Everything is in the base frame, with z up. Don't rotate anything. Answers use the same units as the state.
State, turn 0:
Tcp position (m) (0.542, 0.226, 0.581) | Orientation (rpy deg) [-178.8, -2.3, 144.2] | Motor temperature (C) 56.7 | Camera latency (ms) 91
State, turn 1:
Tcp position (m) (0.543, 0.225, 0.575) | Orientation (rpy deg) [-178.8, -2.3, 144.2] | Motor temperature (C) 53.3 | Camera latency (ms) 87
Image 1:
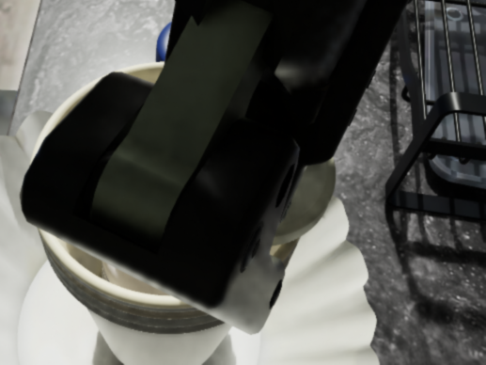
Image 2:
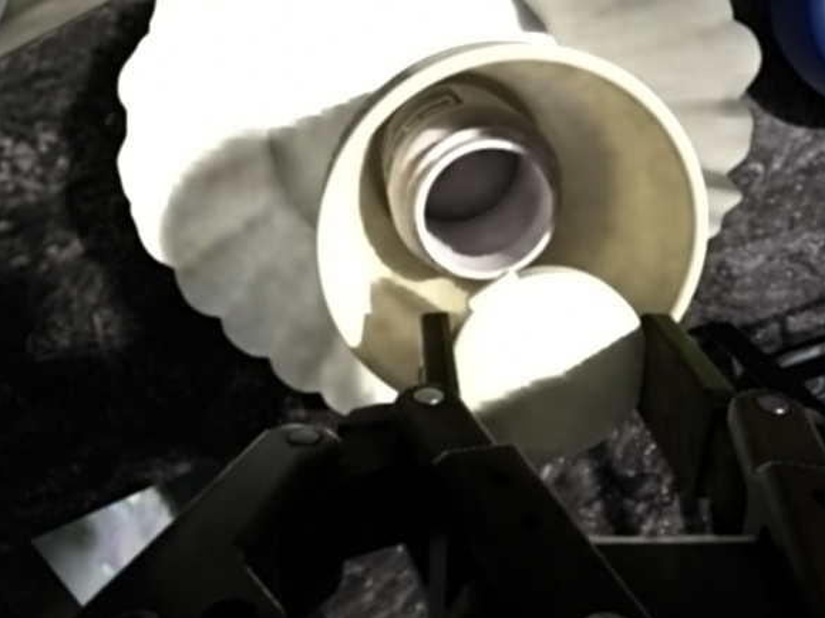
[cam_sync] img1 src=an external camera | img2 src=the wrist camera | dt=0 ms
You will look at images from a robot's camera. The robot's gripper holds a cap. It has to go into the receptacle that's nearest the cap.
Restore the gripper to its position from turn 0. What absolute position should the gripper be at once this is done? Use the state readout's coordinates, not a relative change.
(0.542, 0.226, 0.581)
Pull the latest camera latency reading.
87 ms
